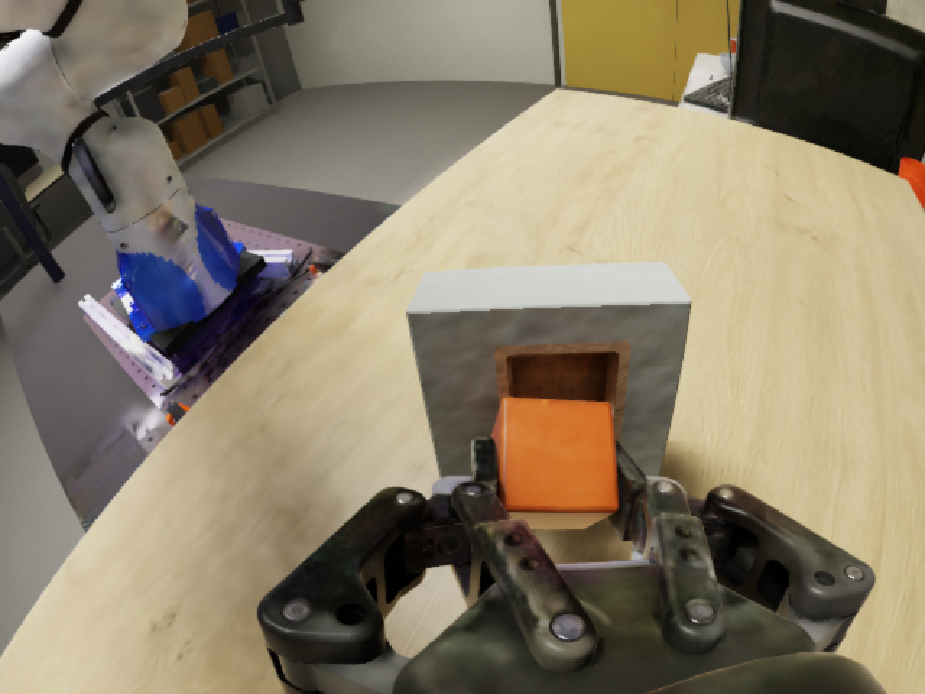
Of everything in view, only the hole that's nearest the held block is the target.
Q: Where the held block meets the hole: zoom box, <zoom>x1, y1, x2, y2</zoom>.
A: <zoom>350, 260, 650, 560</zoom>
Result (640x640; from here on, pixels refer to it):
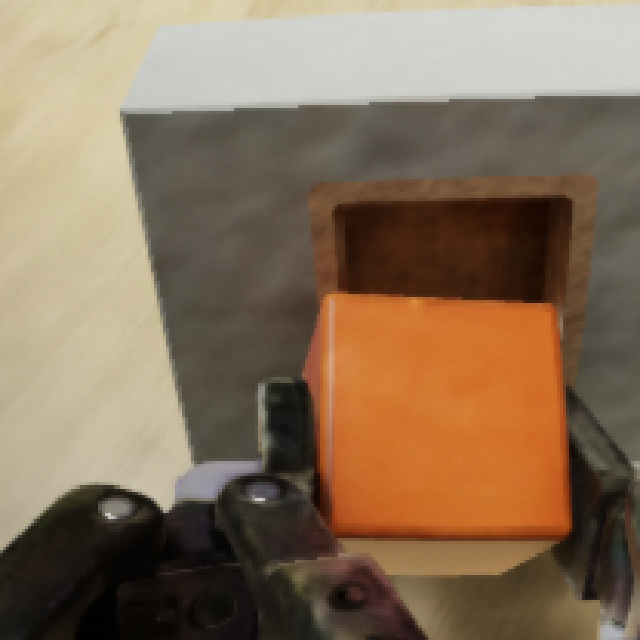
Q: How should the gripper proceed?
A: Tilt the held block's rear end 28° nearer to the camera, pivoting on its leading end. Roll it 11° anticlockwise, as seen from its rear end. Move the held block 7 mm to the right. Then slide it straight in.
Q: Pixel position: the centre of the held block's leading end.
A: x=420, y=338
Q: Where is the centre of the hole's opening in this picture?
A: x=453, y=297
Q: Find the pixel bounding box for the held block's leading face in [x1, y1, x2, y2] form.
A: [300, 286, 560, 379]
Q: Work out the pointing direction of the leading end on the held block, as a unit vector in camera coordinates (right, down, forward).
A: [0.06, -0.86, 0.50]
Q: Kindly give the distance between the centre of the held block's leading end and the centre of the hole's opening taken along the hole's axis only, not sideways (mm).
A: 11
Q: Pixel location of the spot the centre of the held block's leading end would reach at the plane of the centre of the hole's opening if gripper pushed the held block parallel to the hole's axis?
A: x=418, y=299
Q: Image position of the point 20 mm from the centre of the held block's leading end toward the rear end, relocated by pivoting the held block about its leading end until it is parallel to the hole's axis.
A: x=423, y=419
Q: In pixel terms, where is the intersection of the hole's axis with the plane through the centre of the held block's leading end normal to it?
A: x=456, y=336
